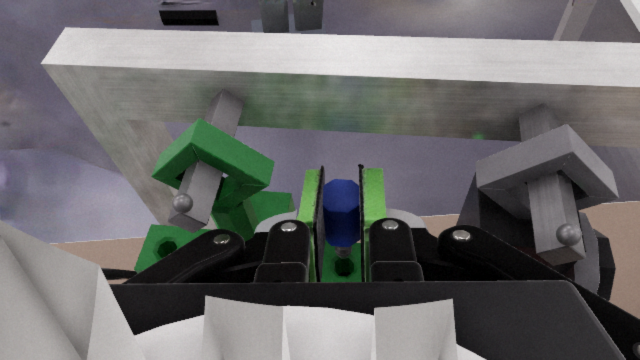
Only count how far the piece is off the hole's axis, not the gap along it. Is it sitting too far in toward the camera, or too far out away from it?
Too far in toward the camera
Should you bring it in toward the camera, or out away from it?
Out away from it
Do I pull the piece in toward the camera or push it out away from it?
Push it out away from the camera, 2.8 mm.
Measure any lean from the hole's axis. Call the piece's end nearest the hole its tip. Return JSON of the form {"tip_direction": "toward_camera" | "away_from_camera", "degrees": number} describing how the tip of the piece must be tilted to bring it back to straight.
{"tip_direction": "away_from_camera", "degrees": 9}
